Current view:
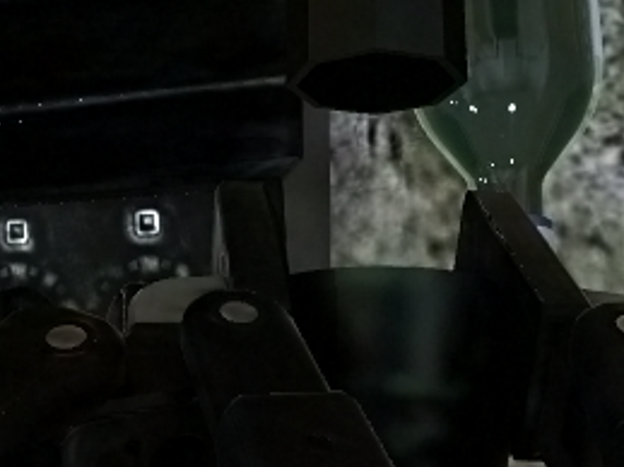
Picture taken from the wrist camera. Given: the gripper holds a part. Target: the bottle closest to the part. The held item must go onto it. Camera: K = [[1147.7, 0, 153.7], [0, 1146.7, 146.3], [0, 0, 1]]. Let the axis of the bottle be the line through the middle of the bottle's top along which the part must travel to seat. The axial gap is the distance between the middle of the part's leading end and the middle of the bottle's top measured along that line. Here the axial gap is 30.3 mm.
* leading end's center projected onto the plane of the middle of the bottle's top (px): (375, 79)
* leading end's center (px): (379, 290)
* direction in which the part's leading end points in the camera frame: [0.03, -0.95, 0.32]
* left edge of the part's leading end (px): (264, 291)
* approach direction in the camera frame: [0.04, -0.95, 0.32]

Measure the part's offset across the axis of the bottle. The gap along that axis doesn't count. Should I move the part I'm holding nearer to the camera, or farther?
I should move it farther.

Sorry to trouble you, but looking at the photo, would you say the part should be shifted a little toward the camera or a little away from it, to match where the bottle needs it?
away
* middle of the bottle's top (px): (374, 83)

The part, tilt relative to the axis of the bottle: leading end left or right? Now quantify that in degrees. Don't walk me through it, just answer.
0°
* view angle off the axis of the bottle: 68°
